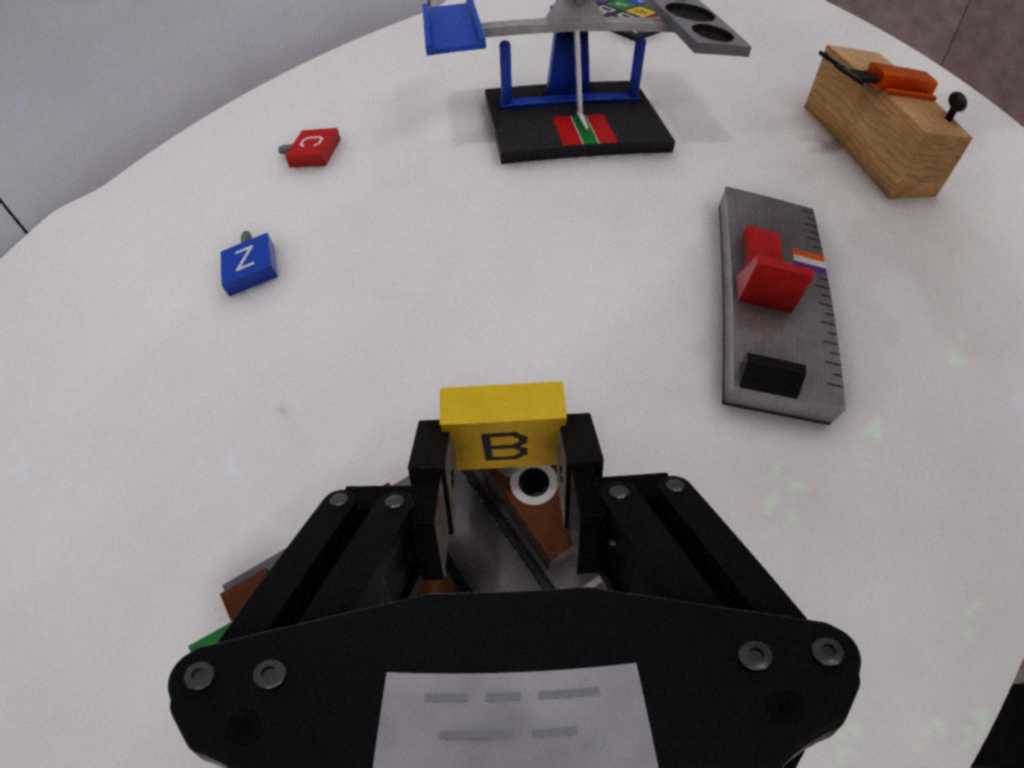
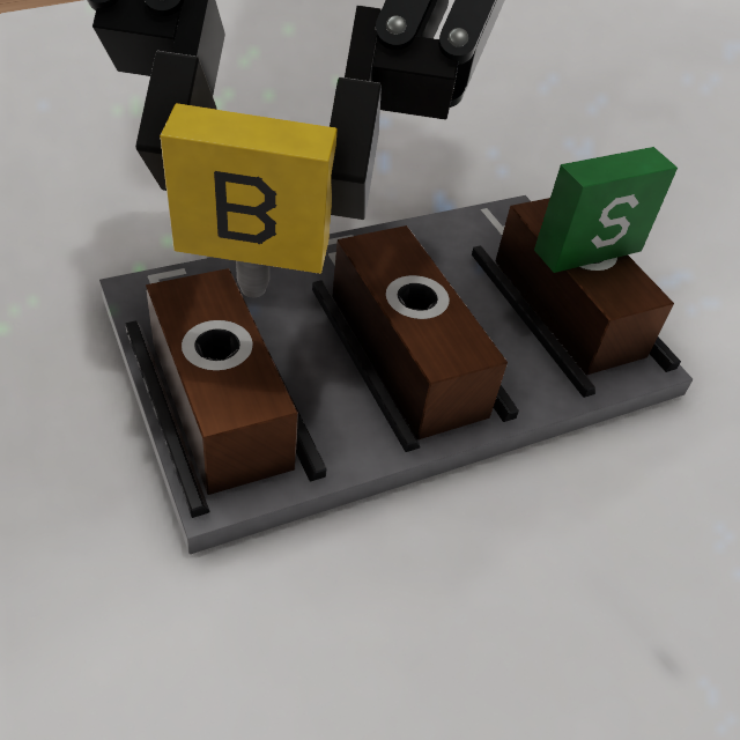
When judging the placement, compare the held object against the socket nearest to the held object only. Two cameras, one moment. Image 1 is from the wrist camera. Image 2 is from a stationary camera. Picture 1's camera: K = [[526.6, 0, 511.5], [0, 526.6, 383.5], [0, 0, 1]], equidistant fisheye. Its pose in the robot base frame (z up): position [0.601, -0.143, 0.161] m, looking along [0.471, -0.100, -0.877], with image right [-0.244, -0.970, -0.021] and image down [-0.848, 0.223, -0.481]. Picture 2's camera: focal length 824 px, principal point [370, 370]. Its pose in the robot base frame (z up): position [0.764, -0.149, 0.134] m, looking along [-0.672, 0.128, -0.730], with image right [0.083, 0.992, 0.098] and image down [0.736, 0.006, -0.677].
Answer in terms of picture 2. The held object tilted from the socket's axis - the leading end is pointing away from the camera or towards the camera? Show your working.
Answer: Leading end at [253, 290]
30 mm back along its center line: [250, 157]
If it were straight, that would be at [252, 150]
The difference has a component of 6.6 px towards the camera
At about 3.51 px/mm, that's 6.6 / 3.51 = 1.9 mm
Its top leans asin(1.9 / 30) = 4° that way, so its leading end points away from the camera
Final answer: away
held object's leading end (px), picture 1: [508, 468]
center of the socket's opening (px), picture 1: [534, 482]
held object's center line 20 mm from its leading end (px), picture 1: [505, 434]
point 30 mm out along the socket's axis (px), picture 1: [536, 443]
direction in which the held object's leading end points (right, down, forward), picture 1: [0.03, 0.54, 0.84]
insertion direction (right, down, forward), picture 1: [0.02, 0.48, 0.88]
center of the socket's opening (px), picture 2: [217, 344]
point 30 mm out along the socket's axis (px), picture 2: [210, 223]
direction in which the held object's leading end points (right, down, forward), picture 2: [-0.10, 0.63, 0.77]
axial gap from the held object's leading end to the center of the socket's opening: 15.3 mm
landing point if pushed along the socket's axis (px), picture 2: [253, 346]
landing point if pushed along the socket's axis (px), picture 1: [509, 486]

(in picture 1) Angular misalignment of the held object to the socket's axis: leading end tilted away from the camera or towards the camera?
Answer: towards

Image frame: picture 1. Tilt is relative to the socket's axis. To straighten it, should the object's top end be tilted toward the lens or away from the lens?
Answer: Toward the lens, 4 degrees.
